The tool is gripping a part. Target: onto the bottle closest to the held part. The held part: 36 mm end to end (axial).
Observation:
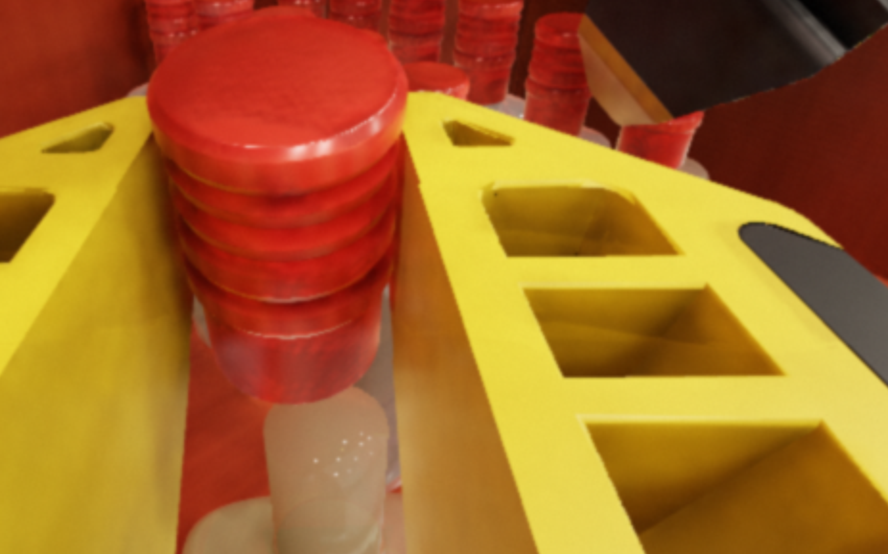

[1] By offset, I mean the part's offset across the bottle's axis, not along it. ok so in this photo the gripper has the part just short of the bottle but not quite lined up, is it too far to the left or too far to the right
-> too far to the left
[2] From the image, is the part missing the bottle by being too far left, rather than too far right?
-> Yes
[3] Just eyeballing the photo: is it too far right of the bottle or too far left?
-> It's too far left.
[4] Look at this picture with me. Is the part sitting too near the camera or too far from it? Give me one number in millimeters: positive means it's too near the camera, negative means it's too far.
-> +2.7 mm
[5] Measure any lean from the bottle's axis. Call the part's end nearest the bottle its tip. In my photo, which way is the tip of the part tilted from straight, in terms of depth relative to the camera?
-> Away from the camera
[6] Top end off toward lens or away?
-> toward
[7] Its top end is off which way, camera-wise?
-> Toward the camera.
